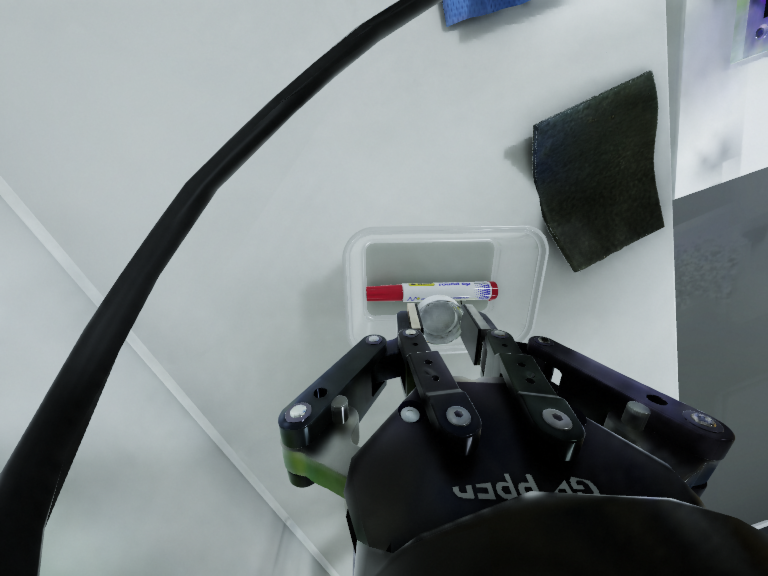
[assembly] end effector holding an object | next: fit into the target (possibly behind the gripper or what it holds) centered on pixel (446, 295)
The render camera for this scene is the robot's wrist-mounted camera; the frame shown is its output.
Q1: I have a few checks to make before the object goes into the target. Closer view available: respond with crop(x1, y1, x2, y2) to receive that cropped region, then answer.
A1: crop(250, 30, 710, 490)
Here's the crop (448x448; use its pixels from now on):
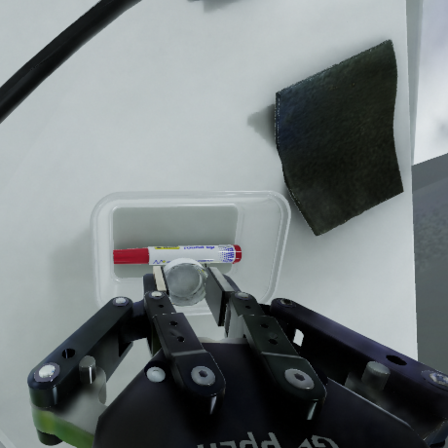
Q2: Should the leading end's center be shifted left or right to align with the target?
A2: right
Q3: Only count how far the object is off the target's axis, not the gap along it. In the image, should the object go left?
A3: No
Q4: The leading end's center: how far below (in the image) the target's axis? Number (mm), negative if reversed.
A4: -1
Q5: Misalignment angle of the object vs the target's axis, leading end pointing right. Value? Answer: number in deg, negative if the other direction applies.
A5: 7
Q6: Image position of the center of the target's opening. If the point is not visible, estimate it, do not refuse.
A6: (191, 258)
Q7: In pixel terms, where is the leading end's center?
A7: (182, 278)
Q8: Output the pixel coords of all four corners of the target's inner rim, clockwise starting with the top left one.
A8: (92, 196), (292, 193), (271, 308), (98, 318)
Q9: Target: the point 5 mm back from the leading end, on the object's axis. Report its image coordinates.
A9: (183, 282)
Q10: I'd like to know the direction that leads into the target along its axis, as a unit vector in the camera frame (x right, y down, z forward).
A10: [-0.09, -0.29, 0.95]
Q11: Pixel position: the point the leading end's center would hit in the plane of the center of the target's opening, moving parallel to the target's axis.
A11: (167, 257)
